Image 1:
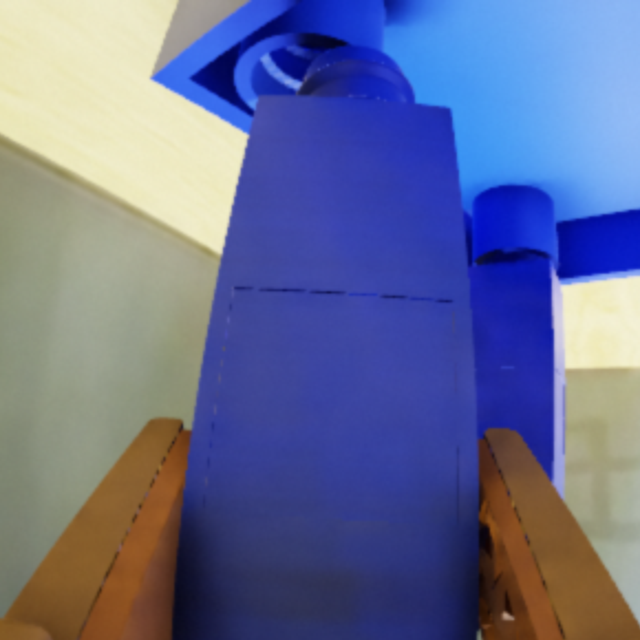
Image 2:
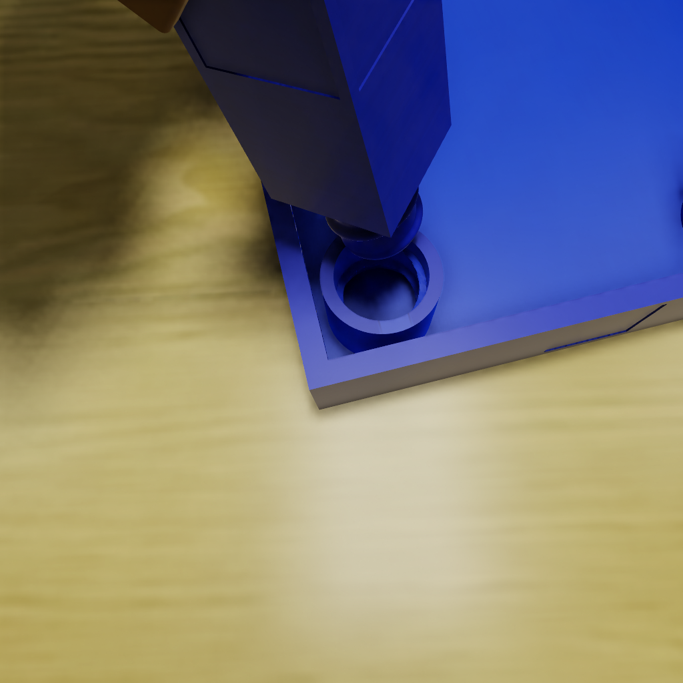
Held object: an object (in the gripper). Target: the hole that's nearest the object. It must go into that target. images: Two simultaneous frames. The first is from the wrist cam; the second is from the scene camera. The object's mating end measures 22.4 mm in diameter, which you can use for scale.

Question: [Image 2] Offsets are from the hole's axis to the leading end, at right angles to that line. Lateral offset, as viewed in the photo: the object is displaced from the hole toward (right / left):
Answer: Left
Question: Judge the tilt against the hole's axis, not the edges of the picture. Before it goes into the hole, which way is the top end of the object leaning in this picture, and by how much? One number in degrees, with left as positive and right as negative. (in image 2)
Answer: 11°
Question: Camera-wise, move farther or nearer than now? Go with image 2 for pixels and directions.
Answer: Nearer
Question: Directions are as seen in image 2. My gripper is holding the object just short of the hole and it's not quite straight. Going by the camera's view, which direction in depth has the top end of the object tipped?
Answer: Away from the camera
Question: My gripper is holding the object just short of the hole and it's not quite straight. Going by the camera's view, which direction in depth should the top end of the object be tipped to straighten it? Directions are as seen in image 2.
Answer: Toward the camera
